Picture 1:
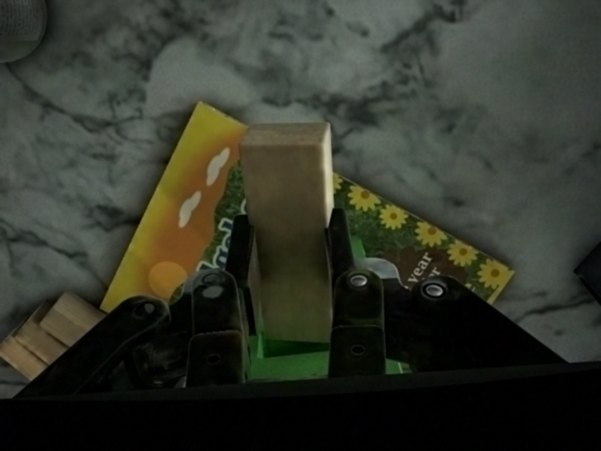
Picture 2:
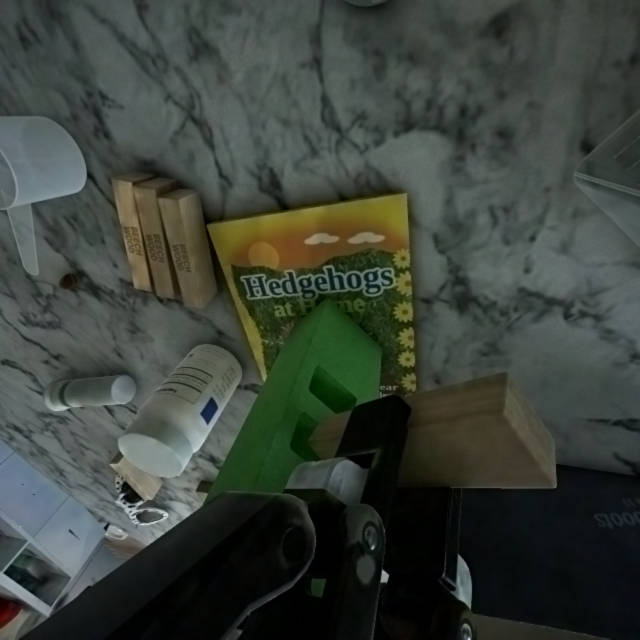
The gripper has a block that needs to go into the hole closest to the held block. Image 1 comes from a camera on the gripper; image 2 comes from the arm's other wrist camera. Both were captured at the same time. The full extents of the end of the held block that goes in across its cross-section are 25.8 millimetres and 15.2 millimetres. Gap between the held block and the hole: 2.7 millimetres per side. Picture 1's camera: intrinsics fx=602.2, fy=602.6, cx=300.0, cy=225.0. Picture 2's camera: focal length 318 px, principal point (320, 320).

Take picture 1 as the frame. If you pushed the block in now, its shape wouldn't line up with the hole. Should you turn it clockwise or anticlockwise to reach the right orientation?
Turn it anticlockwise.
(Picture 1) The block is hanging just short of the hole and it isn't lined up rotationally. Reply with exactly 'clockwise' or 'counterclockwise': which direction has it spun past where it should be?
clockwise
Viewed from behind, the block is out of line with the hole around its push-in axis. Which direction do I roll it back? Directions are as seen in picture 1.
Counterclockwise
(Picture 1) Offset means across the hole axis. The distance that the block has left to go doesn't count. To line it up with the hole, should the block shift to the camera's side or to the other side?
the other side
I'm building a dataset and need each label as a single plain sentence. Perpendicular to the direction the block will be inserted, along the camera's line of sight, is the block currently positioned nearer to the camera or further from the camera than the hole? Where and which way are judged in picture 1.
It is positioned nearer to the camera.
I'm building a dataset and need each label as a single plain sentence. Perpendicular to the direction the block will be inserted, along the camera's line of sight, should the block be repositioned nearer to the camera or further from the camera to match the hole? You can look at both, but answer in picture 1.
It should be repositioned further from the camera.
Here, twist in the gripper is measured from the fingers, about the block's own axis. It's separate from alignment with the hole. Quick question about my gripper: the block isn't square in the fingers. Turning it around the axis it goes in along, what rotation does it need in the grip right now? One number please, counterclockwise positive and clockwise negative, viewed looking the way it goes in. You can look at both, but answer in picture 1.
11°
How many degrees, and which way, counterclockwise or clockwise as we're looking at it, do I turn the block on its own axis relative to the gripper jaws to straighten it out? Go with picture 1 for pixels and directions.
11 degrees counterclockwise
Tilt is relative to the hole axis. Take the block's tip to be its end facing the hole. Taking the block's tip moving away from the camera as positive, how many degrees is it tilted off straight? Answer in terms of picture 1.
14°
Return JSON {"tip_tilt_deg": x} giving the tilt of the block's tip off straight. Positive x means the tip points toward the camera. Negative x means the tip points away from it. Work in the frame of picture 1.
{"tip_tilt_deg": -14}
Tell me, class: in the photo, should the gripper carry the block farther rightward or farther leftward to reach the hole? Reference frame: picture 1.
It should carry it farther leftward.
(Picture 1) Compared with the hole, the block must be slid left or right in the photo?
Left
